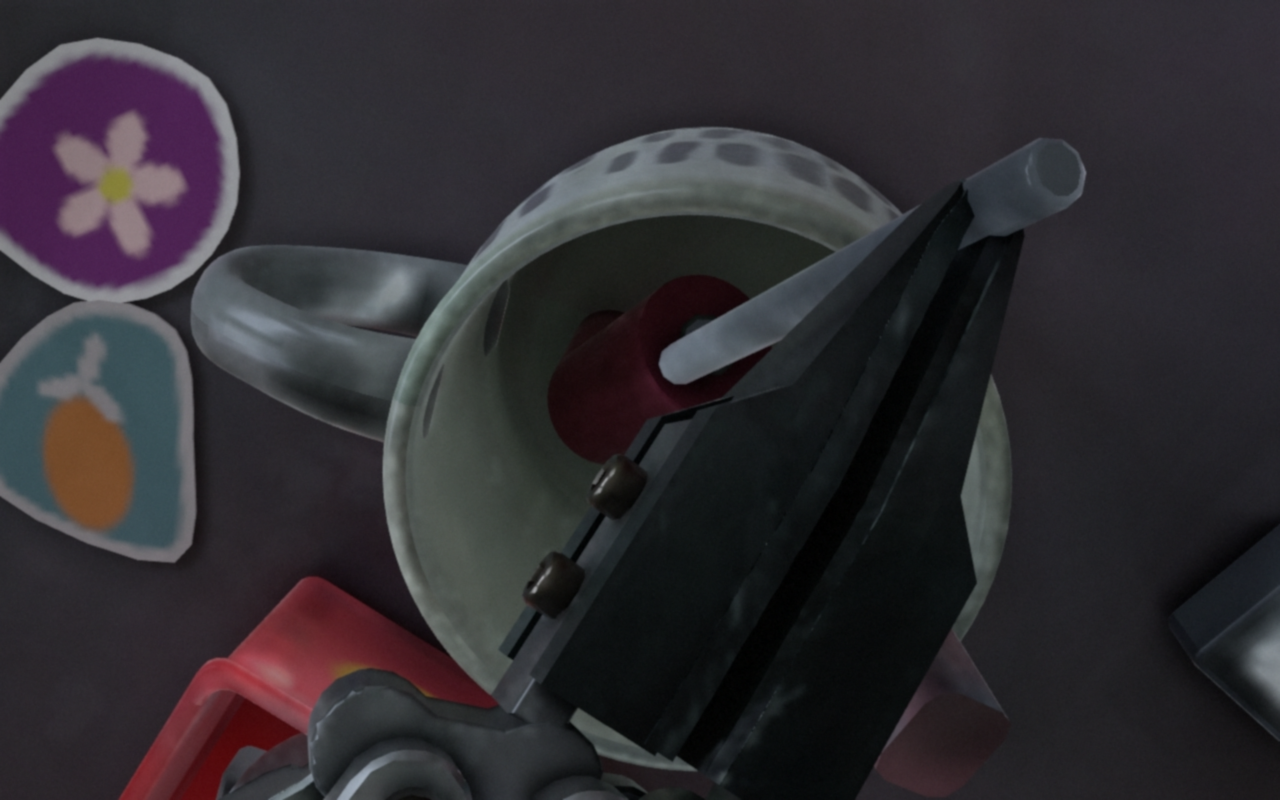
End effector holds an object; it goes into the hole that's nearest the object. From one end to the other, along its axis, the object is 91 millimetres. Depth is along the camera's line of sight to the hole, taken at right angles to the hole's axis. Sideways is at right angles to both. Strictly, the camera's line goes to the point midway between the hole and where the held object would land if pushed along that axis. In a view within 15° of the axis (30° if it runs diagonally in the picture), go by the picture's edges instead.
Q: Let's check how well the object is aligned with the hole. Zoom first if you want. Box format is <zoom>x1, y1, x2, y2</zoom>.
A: <zoom>570, 240, 790, 460</zoom>
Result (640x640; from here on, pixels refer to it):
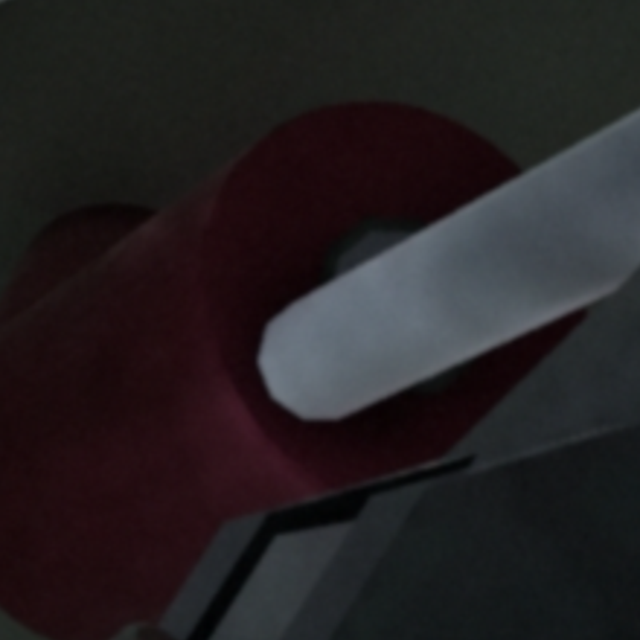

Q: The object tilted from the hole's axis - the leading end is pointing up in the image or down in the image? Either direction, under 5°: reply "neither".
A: neither

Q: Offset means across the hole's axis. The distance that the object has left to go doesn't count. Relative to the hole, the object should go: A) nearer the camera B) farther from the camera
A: B

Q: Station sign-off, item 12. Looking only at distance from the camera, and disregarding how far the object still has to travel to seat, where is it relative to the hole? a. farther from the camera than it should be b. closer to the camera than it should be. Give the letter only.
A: b

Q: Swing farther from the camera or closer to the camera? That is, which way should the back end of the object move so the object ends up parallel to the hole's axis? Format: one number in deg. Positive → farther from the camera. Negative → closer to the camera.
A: +5

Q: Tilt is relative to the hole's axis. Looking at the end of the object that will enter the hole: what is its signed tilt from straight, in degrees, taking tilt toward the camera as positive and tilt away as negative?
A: -5°
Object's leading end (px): x=310, y=363
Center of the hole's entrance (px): x=401, y=304
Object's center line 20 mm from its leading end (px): x=461, y=286
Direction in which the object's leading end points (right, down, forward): [-0.34, 0.16, 0.93]
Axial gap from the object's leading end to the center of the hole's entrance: 1.2 mm
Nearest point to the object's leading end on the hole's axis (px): x=411, y=298
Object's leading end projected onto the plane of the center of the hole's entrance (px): x=301, y=368
